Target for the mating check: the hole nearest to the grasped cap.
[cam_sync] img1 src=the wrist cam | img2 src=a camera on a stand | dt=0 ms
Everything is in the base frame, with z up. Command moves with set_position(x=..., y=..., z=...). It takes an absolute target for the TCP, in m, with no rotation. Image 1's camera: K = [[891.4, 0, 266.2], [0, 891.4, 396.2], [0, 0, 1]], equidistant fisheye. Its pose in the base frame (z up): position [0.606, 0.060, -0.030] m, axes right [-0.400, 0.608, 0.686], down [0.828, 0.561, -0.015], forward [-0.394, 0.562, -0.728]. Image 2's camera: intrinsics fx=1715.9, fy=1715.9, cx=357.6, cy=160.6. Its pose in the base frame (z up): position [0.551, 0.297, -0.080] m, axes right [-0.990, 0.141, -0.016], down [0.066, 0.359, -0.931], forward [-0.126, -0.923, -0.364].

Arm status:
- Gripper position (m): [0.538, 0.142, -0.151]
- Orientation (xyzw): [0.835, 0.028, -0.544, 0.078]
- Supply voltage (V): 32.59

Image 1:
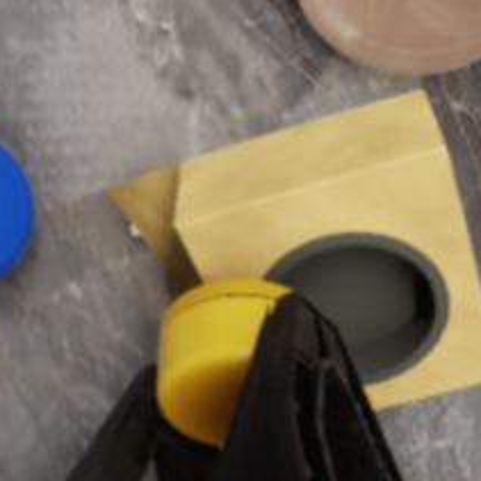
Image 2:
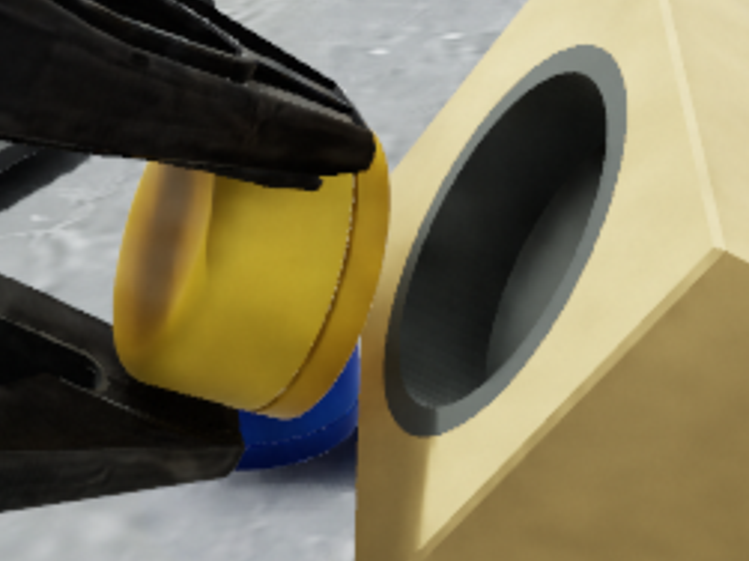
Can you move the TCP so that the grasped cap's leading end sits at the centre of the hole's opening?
set_position(x=0.523, y=0.157, z=-0.142)

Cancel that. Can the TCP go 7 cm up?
set_position(x=0.538, y=0.142, z=-0.081)
